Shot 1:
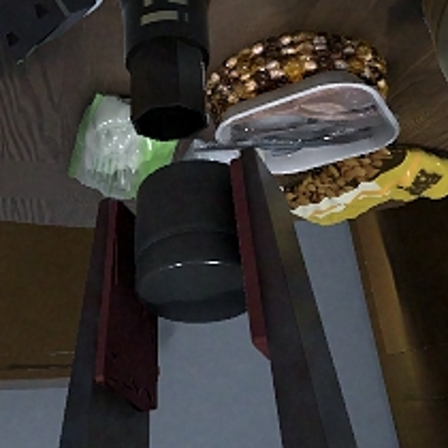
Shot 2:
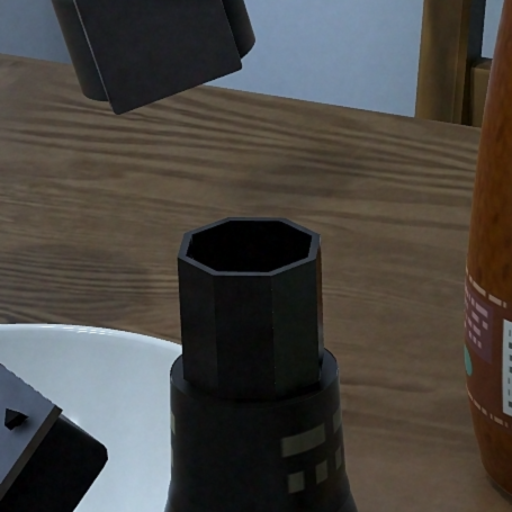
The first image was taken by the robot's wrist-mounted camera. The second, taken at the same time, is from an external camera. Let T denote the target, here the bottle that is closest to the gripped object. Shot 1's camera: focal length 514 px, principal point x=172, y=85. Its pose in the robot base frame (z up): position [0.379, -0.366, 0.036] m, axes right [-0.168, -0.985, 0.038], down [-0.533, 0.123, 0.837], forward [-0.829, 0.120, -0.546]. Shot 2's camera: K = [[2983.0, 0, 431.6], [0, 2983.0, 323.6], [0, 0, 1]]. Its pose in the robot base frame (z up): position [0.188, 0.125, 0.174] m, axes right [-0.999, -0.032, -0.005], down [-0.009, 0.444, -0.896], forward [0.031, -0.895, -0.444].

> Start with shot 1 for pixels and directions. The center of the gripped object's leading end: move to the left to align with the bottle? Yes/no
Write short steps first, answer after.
Leading end at x=195, y=197, bottle at x=170, y=123
Gap along the axis ≈ 30.6 mm
Pushed straight on, it lands at x=189, y=98
Its miss has a component of 19.9 px to the right
Scale that way ≈ 3.23 px/mm
Offset = 19.9 / 3.23 = 6.2 mm
=> Yes
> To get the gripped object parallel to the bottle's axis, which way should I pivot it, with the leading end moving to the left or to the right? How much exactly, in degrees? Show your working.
Leading end at x=195, y=197
20 mm back along its center line: x=199, y=268
If it were straight, that would be at x=200, y=276
The difference has a component of 0.7 px to the left
At about 4.17 px/mm, that's 0.7 / 4.17 = 0.2 mm
Its back end leans asin(0.2 / 20) = 1° that way, so its leading end points to the right
=> Left, 1°
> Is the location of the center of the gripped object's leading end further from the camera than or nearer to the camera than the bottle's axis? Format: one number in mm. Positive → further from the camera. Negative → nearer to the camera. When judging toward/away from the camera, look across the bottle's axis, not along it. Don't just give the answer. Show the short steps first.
Shot 1: leading end at x=195, y=197, bottle at x=170, y=123
Shot 2: leading end at x=168, y=63, bottle at x=249, y=245
Let g be the gap along the axis, d the offset away from shot 1's camera, and s the offset to the right in shot 1
s ≈ 6.2 mm
In shot 1 it looks 19.7 mm out along the axis: 0.88 g + 0.48 d - 0.01 s = 19.7
In shot 2 it looks -12.9 mm across the axis (right is positive): 0.97 d + 0.23 s = -12.9
Solving: g = 30.5 mm, d = -14.8 mm
=> -14.8
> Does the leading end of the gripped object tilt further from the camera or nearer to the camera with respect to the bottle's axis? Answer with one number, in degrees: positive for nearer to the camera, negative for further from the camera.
-15
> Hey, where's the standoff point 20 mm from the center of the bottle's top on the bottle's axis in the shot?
x=172, y=182
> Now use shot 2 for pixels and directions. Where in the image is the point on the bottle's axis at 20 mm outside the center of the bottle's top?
x=246, y=139
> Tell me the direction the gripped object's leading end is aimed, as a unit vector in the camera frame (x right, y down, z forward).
[0.26, 0.88, 0.40]
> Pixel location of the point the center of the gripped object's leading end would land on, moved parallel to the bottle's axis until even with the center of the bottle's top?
x=176, y=225
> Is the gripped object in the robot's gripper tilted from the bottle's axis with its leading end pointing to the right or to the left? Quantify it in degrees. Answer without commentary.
Right, 15°
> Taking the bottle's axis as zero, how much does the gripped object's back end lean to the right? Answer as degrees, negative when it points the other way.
-15
